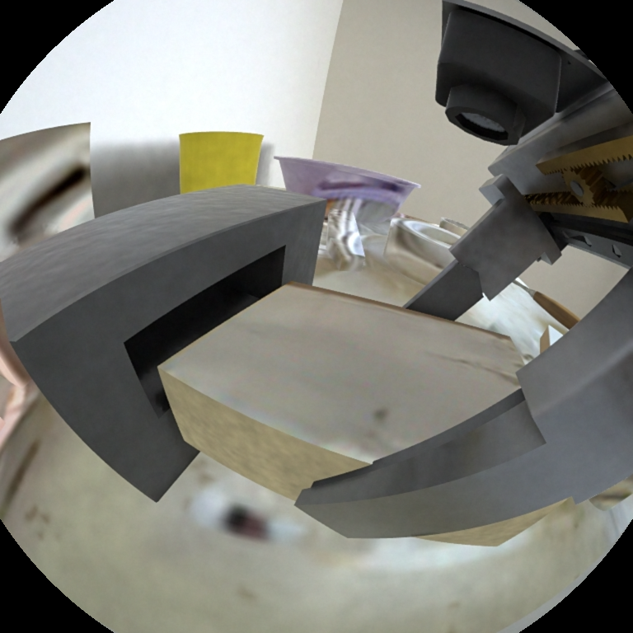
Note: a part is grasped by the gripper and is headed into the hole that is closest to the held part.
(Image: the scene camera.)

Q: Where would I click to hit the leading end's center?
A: [244, 347]
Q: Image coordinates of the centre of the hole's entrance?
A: [227, 318]
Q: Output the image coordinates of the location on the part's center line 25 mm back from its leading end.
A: [311, 371]
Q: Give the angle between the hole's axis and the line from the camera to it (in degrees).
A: 58
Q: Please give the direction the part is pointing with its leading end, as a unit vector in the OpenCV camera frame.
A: [-0.92, -0.25, 0.30]
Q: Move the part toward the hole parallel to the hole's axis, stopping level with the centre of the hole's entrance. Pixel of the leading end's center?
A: [233, 342]
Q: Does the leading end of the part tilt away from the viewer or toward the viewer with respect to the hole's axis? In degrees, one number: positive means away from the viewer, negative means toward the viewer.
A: 4
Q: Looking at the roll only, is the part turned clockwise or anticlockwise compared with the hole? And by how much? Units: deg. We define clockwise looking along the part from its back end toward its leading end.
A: 6° clockwise
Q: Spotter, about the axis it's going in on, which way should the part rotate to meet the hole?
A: Counterclockwise
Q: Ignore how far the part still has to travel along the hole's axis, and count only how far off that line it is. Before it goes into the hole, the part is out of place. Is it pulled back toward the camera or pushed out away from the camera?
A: Pushed out
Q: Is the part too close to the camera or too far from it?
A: Too far
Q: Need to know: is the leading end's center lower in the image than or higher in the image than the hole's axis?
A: lower
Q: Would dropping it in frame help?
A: No
